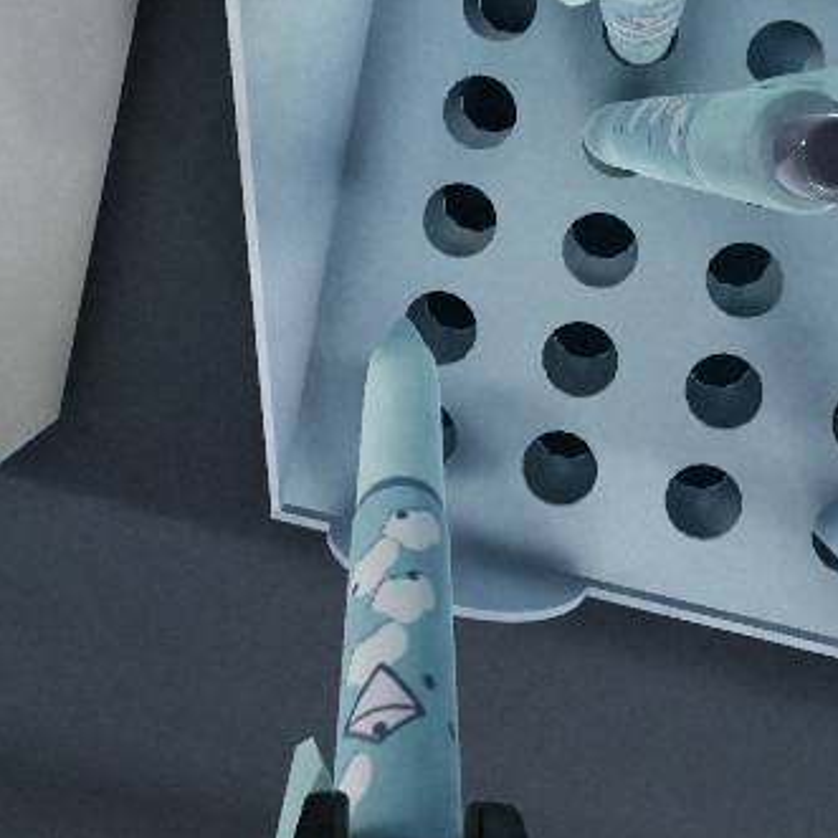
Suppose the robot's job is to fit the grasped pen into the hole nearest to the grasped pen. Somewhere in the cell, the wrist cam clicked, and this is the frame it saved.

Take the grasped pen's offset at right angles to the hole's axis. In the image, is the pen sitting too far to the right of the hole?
No
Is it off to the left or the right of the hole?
left
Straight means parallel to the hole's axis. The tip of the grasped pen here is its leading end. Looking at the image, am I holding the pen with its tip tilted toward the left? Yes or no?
Yes
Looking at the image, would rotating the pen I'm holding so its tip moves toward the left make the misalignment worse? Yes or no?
Yes
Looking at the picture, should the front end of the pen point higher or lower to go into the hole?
lower
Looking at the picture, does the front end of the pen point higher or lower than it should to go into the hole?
higher
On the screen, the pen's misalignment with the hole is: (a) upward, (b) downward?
(a) upward
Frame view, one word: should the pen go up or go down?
down
